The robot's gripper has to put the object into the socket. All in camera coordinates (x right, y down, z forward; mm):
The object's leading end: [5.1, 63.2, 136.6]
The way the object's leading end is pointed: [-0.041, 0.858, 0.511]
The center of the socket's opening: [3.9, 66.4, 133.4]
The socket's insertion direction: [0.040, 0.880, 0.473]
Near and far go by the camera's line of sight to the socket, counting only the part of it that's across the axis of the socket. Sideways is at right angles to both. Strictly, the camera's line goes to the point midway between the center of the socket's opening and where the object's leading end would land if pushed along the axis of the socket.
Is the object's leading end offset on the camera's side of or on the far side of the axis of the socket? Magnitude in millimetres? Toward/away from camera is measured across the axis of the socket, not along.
far side, 4 mm
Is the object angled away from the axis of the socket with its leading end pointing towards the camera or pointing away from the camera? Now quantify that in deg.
away, 3°
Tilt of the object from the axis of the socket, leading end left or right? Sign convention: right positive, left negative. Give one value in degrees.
-5
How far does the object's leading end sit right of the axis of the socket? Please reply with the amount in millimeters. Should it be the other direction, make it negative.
1
